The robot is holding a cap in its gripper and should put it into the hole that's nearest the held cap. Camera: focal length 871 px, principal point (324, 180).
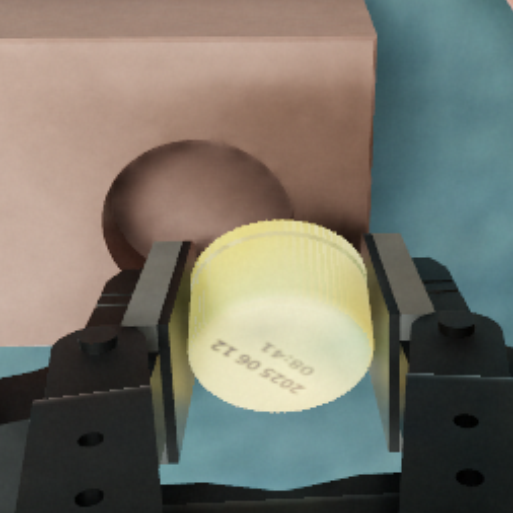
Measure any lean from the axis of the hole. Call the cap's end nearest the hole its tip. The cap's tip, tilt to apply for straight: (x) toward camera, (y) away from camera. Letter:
y
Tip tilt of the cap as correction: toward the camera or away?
As correction, the tip should be tilted 13.0° away from the camera.
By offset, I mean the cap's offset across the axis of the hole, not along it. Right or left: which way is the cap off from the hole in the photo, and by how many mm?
Right, 14.8 mm
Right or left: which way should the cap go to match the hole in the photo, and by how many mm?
Left, 14.8 mm
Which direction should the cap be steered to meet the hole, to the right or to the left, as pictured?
It should be steered to the left.
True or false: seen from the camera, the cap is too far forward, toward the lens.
False
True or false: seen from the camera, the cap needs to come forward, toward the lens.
True
